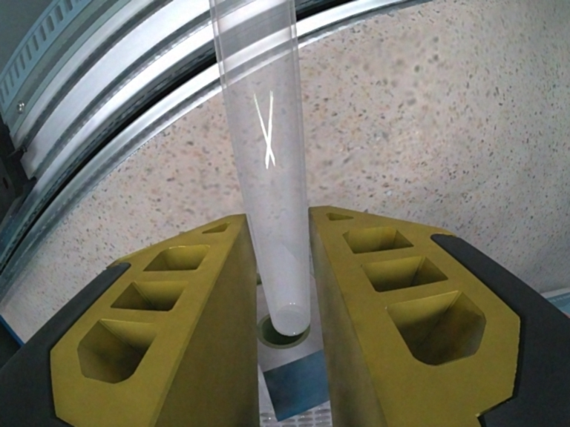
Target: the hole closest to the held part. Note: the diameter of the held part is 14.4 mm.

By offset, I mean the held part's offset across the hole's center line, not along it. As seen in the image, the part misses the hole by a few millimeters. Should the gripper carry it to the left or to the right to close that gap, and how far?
To the left, 4 mm
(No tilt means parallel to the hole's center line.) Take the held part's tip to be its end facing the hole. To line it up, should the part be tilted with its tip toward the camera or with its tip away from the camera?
Tilt it 15.5° with its tip toward the camera.
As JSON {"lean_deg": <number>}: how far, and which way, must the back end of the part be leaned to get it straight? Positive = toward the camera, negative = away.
{"lean_deg": -15.5}
